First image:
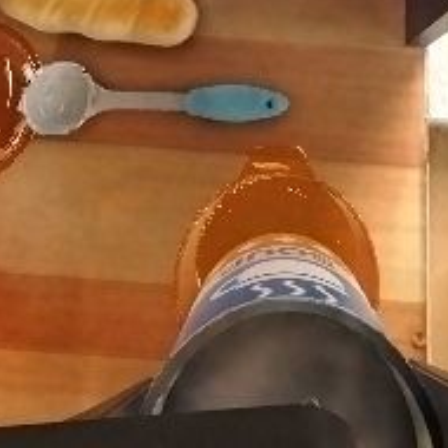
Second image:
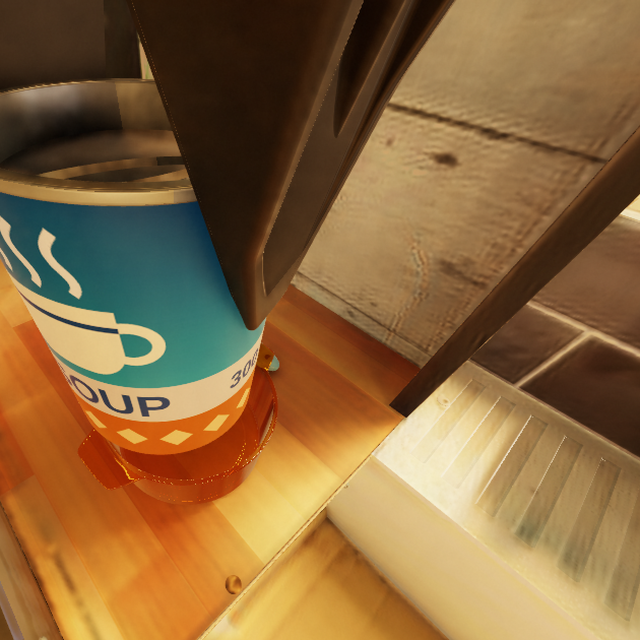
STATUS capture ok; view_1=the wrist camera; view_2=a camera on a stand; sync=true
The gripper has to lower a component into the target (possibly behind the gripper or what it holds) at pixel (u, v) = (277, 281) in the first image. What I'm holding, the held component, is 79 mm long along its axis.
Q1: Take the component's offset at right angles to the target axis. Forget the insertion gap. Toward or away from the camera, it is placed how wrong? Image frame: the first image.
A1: Too far away from the camera
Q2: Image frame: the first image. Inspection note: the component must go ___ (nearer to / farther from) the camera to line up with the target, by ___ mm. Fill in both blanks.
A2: Nearer to, 10.6 mm
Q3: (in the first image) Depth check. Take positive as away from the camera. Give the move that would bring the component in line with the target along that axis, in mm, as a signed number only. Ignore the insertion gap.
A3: -10.6
